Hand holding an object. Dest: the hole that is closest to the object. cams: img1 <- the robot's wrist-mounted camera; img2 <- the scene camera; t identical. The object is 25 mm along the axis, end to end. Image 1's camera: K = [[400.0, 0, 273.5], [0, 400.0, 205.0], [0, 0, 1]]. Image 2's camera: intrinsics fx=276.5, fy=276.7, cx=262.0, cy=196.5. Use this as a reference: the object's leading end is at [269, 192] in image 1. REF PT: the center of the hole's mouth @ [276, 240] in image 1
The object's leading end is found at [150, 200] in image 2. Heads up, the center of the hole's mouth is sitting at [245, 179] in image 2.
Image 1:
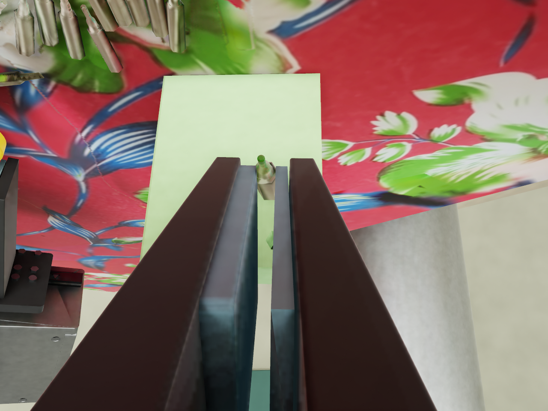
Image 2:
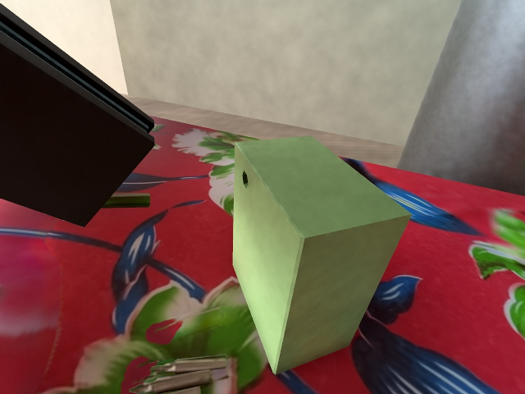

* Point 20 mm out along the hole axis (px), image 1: [273, 219]
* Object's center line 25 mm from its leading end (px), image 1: [260, 157]
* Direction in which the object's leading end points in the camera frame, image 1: [0.04, 0.17, 0.98]
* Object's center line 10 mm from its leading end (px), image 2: [112, 200]
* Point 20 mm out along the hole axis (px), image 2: [184, 187]
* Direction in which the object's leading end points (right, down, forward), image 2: [0.91, -0.01, 0.41]
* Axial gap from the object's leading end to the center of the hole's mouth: 30 mm
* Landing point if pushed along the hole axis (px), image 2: [245, 186]
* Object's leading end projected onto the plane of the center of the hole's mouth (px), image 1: [276, 230]
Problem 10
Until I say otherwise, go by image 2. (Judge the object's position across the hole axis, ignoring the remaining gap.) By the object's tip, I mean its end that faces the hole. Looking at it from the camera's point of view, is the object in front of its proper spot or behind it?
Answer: behind
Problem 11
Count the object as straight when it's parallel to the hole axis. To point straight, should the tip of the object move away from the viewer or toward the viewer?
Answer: toward
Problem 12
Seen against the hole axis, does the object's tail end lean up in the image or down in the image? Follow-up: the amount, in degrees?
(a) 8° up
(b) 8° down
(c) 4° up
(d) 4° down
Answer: a
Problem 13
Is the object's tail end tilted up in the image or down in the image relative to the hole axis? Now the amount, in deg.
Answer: Up, 8°
